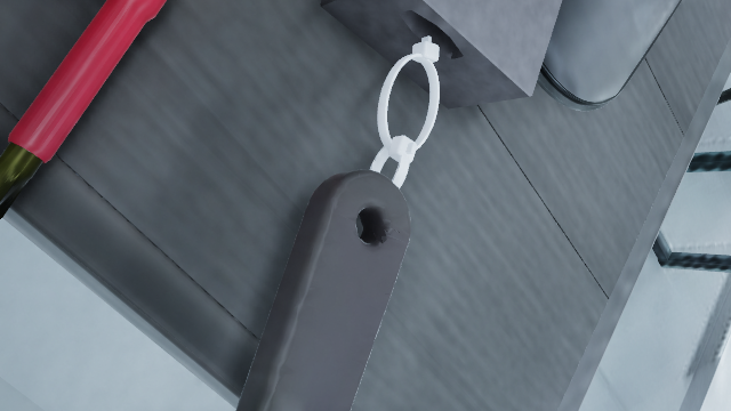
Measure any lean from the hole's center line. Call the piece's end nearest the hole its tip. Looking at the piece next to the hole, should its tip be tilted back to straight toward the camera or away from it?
Its tip should be tilted back toward the camera.

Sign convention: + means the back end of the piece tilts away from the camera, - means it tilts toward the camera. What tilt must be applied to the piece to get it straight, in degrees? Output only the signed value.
+2

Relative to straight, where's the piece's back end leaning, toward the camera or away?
It's leaning toward the camera.

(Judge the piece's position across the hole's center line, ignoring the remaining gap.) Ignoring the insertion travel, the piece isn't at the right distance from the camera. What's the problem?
It's too far from the camera.

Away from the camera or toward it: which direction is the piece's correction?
Toward the camera.

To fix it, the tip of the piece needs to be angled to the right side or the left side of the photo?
It needs to be angled to the right side.
